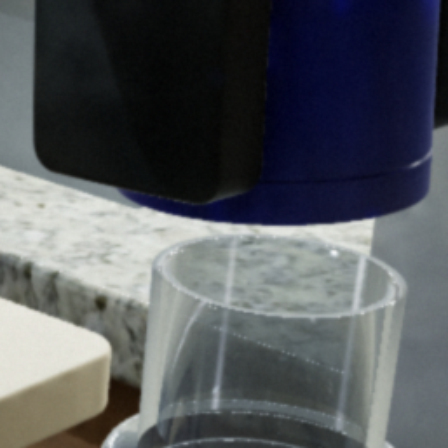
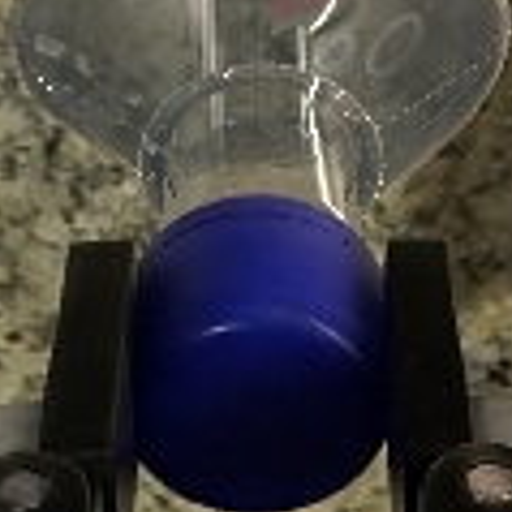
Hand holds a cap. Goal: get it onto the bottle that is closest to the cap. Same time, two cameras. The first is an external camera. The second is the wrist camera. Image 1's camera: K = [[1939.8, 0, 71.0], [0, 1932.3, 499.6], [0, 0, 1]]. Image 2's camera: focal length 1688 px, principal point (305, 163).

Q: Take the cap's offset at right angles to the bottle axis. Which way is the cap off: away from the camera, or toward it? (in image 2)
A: toward

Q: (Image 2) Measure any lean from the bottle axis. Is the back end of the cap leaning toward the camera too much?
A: Yes

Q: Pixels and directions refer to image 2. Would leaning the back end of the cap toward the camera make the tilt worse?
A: Yes
